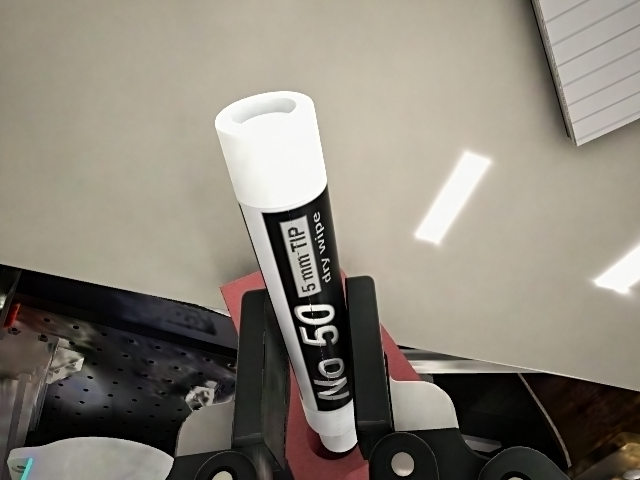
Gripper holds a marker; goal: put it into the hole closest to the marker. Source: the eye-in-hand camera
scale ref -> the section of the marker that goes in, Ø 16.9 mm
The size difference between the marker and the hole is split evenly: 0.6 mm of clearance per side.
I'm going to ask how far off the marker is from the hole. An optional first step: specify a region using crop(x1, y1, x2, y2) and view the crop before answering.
crop(200, 210, 470, 480)
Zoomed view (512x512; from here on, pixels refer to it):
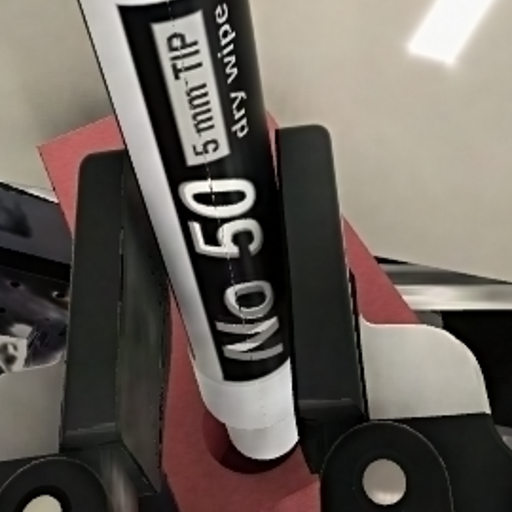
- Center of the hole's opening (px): [252, 422]

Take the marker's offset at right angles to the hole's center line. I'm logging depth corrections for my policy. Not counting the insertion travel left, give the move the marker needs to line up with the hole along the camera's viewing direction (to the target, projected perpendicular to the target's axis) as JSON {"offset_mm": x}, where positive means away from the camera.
{"offset_mm": 6.6}

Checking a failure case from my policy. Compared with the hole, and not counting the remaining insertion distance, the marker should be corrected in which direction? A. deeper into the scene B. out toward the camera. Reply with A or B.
A
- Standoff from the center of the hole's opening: 0.0105 m
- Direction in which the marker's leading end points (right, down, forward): [0.15, 0.79, 0.59]
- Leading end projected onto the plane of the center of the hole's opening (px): [273, 455]
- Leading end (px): [265, 424]

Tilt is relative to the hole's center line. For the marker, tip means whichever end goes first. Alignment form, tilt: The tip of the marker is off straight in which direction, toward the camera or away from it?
The tip is off straight by 4° toward the camera.

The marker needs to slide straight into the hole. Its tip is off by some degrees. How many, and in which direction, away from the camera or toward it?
4 degrees, toward the camera.
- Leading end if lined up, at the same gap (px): [244, 391]
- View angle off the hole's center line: 28°
